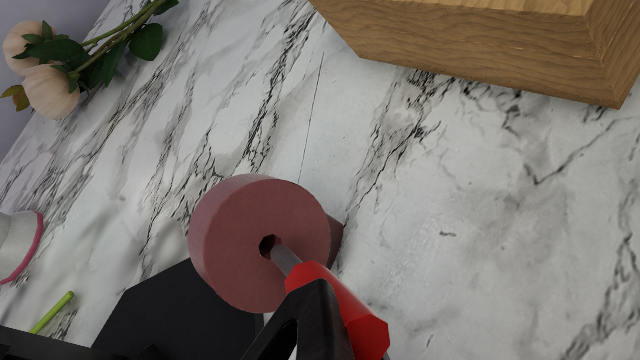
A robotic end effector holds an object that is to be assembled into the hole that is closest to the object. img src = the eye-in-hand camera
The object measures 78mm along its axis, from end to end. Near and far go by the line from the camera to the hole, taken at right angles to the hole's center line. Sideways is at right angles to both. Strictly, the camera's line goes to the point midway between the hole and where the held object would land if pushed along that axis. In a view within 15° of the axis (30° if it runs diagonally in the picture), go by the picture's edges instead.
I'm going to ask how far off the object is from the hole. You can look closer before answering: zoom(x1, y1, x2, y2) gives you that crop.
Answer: zoom(240, 200, 340, 300)
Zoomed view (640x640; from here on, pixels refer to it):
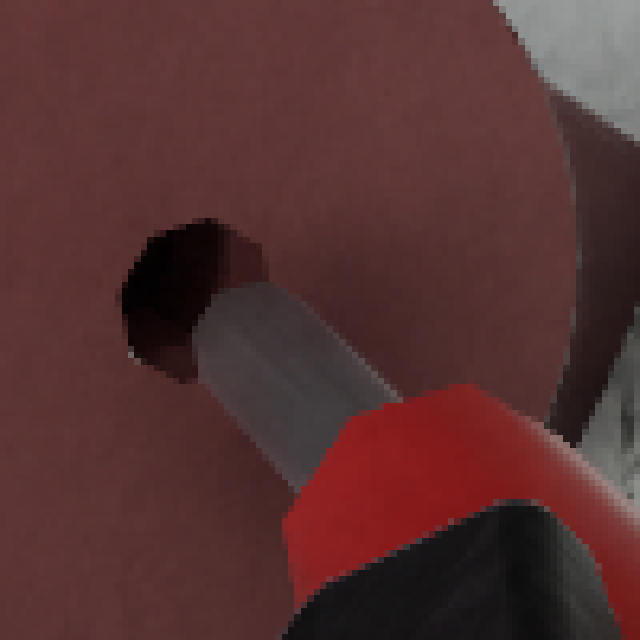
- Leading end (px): (229, 314)
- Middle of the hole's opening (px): (197, 300)
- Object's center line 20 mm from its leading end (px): (332, 426)
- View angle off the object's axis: 24 deg
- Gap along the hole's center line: 0.0060 m
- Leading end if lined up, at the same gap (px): (234, 321)
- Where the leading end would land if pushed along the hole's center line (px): (192, 293)
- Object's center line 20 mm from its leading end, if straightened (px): (367, 393)

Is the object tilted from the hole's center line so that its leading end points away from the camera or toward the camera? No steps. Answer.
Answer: Away

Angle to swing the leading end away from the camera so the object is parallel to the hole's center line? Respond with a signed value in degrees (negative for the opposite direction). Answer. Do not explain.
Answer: -2

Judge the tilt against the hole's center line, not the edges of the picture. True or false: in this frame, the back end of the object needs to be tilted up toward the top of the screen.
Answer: True

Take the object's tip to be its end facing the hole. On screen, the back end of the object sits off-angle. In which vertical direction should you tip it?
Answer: Up
